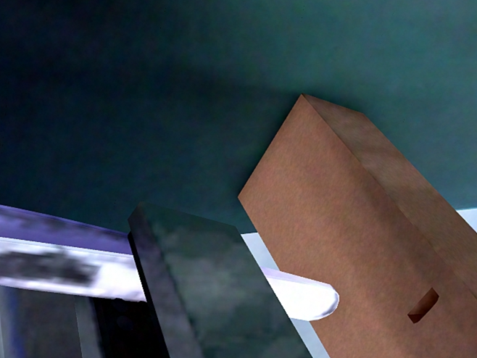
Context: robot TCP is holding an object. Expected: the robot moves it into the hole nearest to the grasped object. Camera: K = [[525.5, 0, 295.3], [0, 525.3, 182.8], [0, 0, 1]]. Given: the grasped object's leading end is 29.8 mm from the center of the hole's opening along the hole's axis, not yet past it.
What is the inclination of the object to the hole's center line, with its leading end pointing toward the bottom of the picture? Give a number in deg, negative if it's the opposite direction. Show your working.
Leading end at (332, 306)
50 mm back along its center line: (147, 271)
If it were straight, that would be at (140, 312)
The difference has a component of 40.2 px toward the top of the picture
At about 5.62 px/mm, that's 40.2 / 5.62 = 7.2 mm
Its rear end leans asin(7.2 / 50) = 8° that way, so its leading end points toward the bottom of the picture
Final answer: 8
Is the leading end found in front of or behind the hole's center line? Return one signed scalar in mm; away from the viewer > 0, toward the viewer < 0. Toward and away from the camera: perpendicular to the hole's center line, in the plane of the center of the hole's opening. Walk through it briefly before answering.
Leading end at (332, 306), hole at (423, 306)
Gap along the axis ≈ 29.8 mm
Pushed straight in, it lands at (405, 303)
Its miss has a component of 17.6 px away from the viewer
Scale that way ≈ 3.02 px/mm
Offset = 17.6 / 3.02 = 5.8 mm
Final answer: 5.8
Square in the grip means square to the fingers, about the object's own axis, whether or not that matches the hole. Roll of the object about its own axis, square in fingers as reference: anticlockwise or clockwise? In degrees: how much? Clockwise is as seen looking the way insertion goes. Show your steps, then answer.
Across its leading end, its midline runs from (323, 316) to (341, 295)
Square in the fingers, that would run from (323, 316) to (342, 295)
So it's rolled about 2° anticlockwise
Final answer: anticlockwise, 2°
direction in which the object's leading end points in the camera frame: [0.72, 0.27, 0.64]
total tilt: 8°
